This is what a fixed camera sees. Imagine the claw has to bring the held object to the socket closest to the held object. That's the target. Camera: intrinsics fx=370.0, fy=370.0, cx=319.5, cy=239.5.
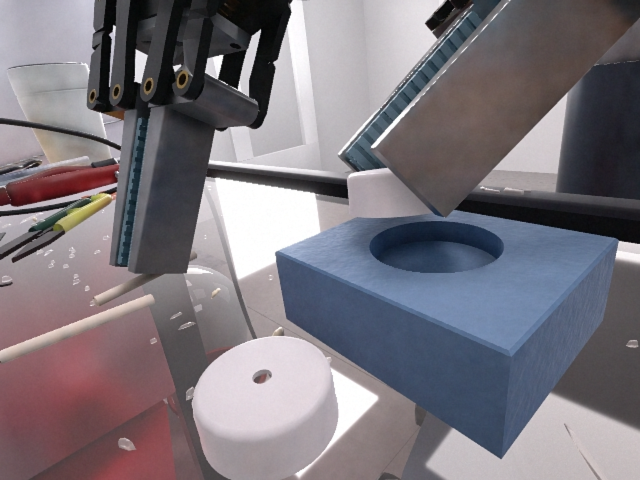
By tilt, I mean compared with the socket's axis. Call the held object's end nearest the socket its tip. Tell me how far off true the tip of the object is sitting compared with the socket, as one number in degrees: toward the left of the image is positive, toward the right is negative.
-2.3°

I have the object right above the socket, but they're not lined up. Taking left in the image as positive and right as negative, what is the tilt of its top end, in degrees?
2.3°

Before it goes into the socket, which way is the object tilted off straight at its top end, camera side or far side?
Far side

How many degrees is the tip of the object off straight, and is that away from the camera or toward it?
10.1°, toward the camera

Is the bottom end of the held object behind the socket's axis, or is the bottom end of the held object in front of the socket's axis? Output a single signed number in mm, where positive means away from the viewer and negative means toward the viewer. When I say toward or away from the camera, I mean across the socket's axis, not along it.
7.8

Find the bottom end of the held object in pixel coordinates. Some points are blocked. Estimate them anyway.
(401, 208)

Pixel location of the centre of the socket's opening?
(433, 243)

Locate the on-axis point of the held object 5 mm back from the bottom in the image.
(400, 191)

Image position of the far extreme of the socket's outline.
(430, 221)

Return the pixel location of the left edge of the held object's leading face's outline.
(349, 212)

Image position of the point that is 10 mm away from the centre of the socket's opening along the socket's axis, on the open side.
(433, 208)

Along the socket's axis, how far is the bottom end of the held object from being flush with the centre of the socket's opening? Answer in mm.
7.9 mm

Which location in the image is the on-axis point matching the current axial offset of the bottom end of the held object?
(433, 216)

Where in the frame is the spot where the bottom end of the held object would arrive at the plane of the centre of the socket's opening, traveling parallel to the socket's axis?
(402, 233)
